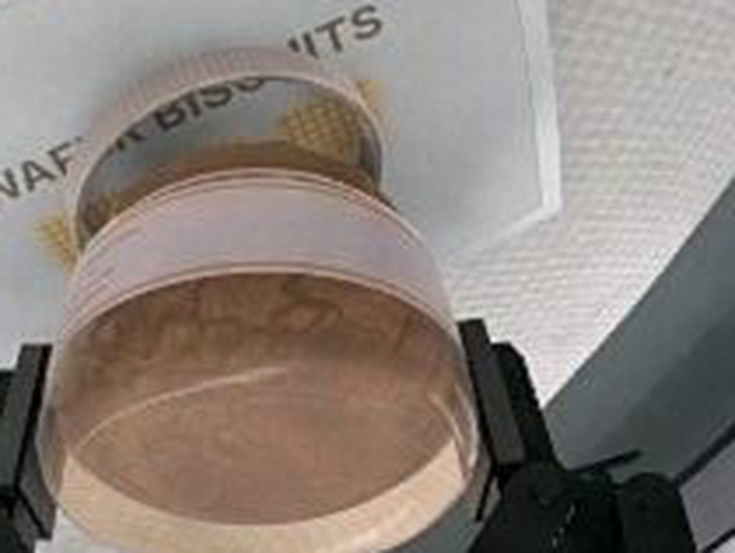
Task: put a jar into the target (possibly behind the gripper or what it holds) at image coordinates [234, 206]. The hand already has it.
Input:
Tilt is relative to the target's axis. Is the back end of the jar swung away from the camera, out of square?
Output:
No
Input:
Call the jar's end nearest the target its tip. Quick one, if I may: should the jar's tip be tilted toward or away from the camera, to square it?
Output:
Toward
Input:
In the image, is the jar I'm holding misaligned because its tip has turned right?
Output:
Yes
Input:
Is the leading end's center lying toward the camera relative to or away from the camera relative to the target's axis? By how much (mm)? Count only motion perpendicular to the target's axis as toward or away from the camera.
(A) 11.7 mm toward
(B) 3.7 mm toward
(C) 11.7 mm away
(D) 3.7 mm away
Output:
D
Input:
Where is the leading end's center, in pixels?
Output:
(253, 271)
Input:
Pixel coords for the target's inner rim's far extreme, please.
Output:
(268, 291)
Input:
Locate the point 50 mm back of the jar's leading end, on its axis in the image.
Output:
(257, 444)
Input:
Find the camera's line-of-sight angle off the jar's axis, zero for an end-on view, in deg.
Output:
43°
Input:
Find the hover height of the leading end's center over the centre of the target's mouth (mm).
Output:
18.6 mm
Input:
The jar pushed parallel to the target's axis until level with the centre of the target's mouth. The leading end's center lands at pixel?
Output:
(232, 218)
